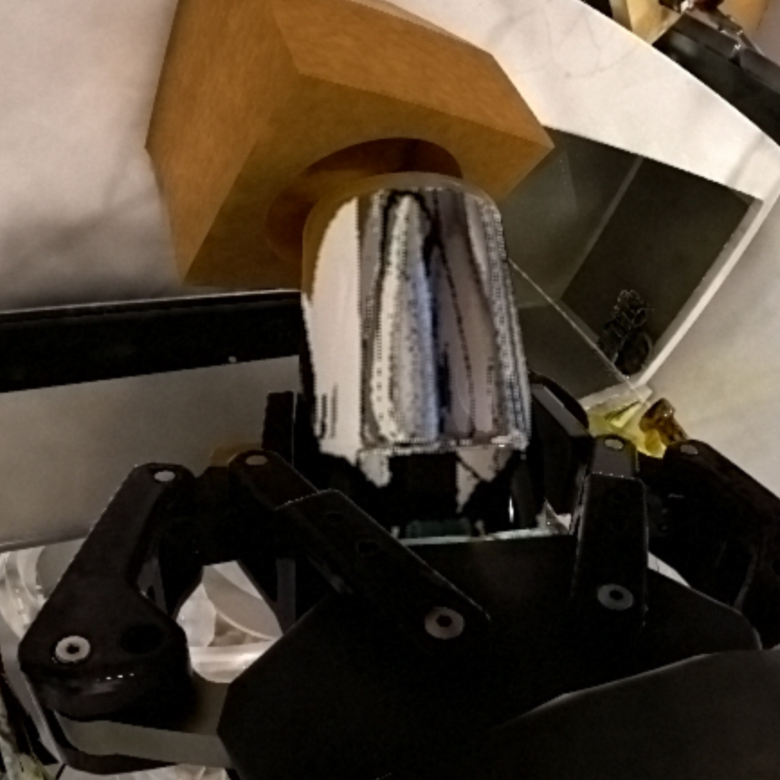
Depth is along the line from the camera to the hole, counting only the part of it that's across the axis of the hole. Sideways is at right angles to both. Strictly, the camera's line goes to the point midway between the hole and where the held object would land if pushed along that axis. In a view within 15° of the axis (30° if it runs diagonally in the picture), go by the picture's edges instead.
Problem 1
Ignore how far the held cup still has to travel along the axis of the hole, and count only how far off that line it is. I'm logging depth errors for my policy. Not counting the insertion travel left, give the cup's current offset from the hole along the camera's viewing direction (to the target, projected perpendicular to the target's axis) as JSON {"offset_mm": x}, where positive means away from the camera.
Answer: {"offset_mm": -5.3}

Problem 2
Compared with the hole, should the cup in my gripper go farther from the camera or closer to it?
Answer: It should go farther from the camera.

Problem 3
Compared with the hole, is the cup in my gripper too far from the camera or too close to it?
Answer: It's too close to the camera.

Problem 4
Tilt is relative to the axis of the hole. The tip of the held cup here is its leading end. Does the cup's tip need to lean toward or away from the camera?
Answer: It needs to lean away from the camera.

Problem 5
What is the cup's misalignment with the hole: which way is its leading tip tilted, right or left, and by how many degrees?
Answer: Right, 16 degrees

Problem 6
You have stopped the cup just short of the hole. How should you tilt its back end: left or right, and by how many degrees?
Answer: Right, 16°

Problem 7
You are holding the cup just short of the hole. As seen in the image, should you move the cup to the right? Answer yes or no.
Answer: No

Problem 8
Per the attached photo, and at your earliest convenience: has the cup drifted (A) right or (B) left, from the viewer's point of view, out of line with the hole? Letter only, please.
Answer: A
